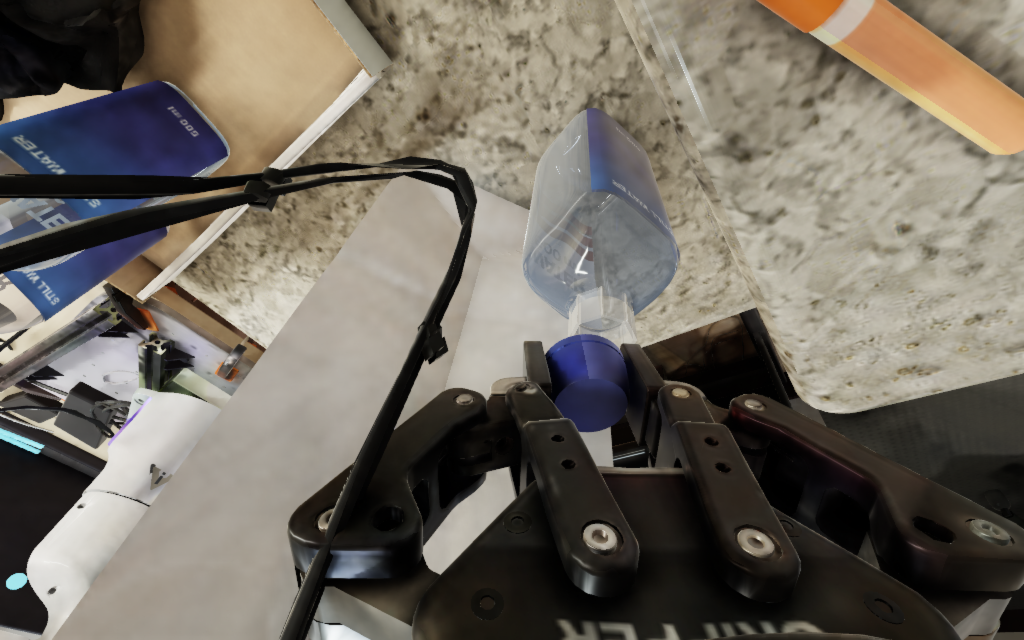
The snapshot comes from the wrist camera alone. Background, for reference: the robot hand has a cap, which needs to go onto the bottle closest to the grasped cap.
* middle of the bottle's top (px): (602, 340)
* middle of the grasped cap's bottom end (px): (581, 366)
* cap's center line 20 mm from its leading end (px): (589, 403)
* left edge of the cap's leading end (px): (540, 370)
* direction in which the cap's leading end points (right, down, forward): [0.00, -0.55, 0.84]
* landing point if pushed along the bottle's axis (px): (582, 349)
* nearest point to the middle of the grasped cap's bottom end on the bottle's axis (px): (603, 357)

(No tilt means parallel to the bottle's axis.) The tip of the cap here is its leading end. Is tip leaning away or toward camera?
away

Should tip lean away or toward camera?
toward

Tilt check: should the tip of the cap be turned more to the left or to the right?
right

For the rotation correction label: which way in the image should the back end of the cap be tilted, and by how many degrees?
Left, 8°

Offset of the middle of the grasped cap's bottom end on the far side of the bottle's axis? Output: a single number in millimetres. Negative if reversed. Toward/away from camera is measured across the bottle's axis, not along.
+4.9

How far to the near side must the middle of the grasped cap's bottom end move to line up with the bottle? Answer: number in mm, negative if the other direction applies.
+4.9
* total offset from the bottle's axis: 9.3 mm
